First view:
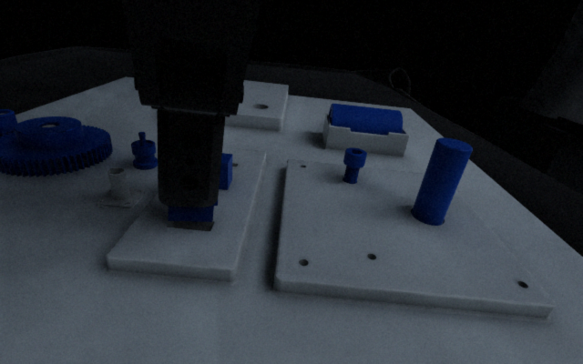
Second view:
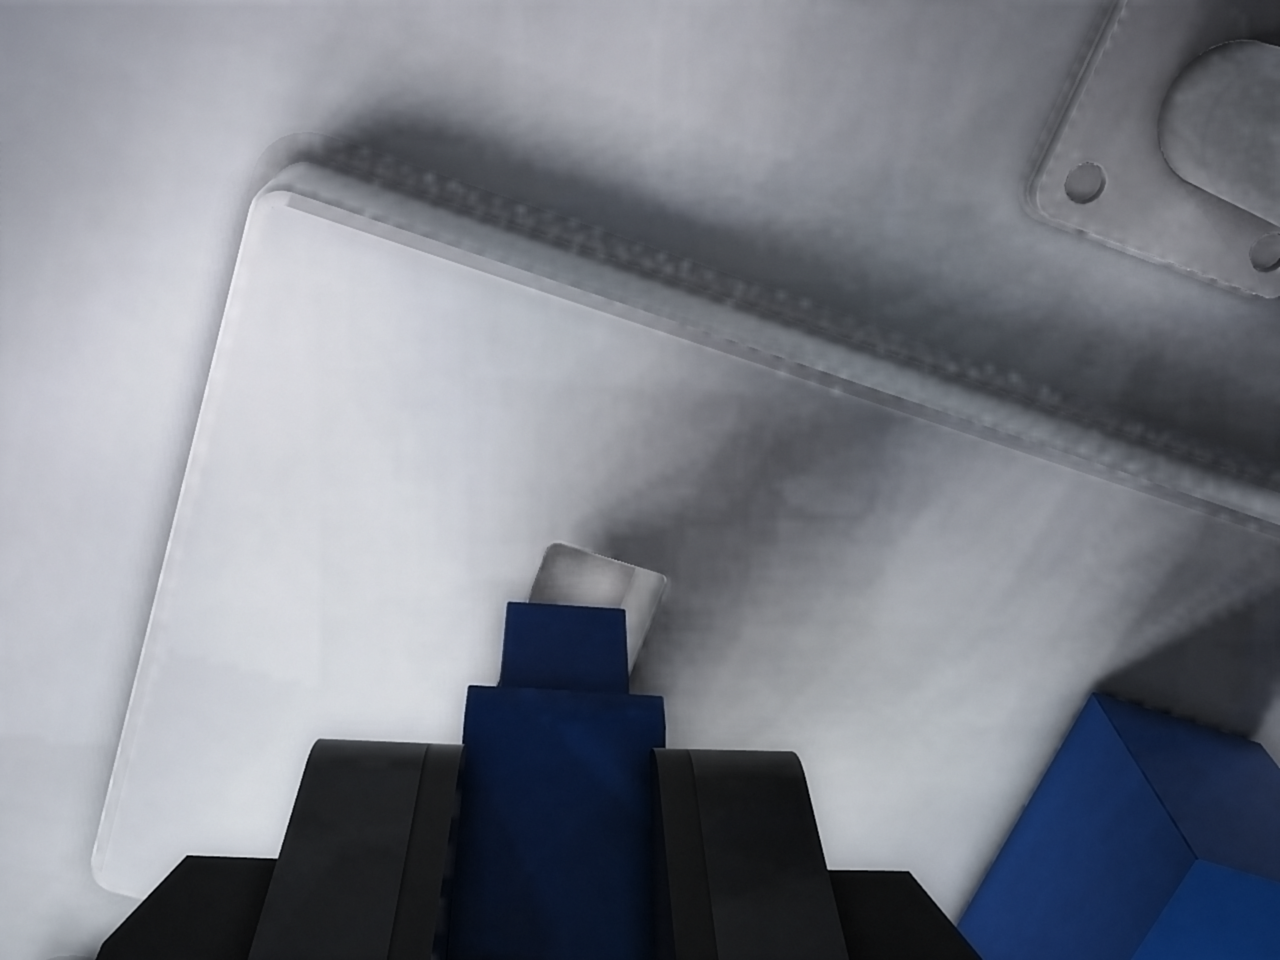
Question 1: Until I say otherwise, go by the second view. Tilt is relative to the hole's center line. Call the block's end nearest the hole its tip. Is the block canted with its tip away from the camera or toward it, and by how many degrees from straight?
Tip toward the camera, 5°
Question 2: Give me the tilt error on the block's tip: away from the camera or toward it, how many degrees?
Toward the camera, 5°
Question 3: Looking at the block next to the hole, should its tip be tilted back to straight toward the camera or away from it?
Its tip should be tilted back away from the camera.
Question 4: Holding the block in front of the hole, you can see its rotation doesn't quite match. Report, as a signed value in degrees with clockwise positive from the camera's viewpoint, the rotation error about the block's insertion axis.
-13 degrees
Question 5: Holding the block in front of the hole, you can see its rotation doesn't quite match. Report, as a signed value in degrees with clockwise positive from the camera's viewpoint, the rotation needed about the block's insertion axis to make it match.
+13 degrees
